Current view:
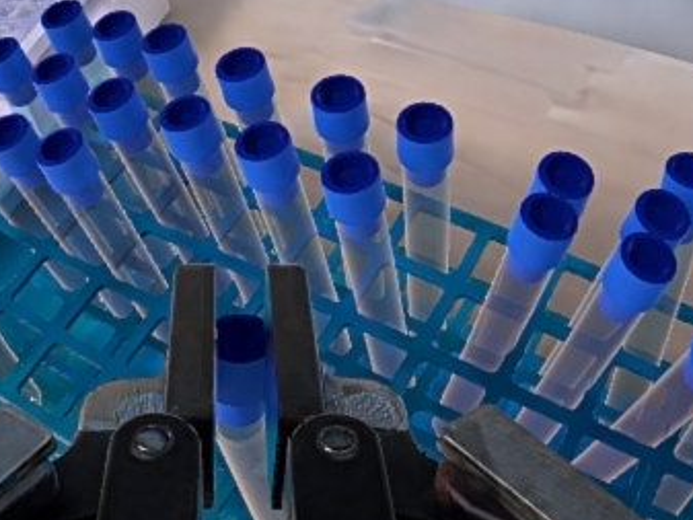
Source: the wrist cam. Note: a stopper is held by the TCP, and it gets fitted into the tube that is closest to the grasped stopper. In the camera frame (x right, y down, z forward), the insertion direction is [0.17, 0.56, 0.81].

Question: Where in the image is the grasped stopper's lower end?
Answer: (239, 410)

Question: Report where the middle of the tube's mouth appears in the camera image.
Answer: (239, 418)

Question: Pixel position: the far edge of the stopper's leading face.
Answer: (230, 393)

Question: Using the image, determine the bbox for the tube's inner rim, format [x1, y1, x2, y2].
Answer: [214, 395, 264, 441]

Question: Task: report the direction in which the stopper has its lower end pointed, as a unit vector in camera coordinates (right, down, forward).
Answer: [0.00, 0.79, 0.61]

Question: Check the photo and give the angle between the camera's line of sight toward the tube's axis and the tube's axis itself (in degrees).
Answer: 27 degrees

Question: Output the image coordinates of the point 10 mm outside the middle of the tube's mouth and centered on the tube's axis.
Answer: (230, 395)

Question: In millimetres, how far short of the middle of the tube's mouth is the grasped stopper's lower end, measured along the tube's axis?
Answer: 4 mm

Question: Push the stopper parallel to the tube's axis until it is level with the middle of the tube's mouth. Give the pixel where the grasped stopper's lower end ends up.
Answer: (242, 419)

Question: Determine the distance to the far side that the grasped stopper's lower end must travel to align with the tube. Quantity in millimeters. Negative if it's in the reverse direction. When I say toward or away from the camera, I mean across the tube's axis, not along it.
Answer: 0

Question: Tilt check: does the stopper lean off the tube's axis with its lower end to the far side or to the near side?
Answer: near side

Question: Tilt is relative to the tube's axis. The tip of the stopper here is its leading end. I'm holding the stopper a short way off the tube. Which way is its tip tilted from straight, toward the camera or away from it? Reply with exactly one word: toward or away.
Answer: toward

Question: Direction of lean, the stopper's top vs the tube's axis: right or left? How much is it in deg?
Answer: right, 14 degrees

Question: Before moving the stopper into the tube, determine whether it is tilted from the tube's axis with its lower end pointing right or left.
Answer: left
